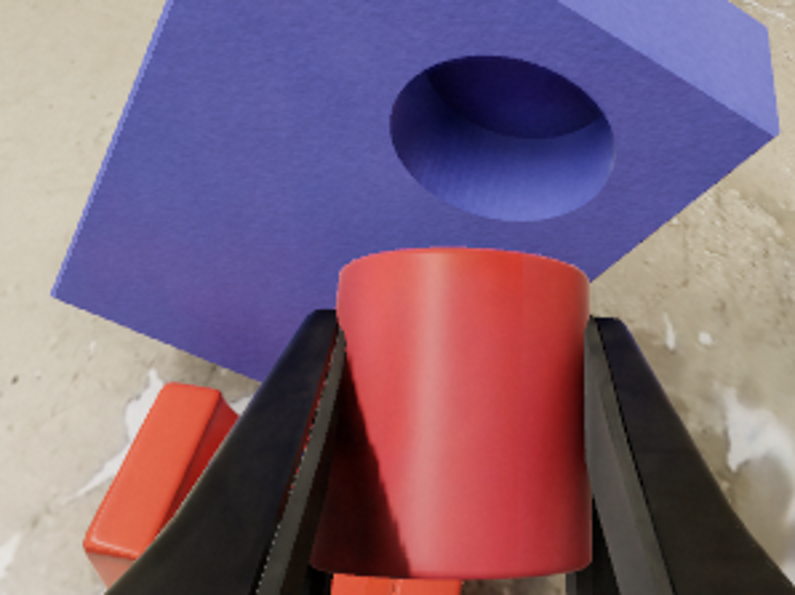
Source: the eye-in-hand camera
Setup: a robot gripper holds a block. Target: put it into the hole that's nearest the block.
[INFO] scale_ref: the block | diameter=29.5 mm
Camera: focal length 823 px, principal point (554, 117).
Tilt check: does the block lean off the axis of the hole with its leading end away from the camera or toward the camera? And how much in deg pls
Toward, 23 degrees
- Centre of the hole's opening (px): (501, 145)
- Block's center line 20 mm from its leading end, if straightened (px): (427, 435)
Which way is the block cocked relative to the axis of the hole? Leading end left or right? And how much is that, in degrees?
Left, 11 degrees
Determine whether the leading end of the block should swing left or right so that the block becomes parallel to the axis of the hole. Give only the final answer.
Right
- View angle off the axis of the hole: 45 degrees
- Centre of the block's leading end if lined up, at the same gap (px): (470, 275)
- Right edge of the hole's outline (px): (611, 172)
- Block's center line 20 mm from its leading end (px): (457, 457)
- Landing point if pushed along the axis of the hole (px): (498, 146)
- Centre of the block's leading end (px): (466, 276)
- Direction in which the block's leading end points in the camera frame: [0.01, -0.92, 0.39]
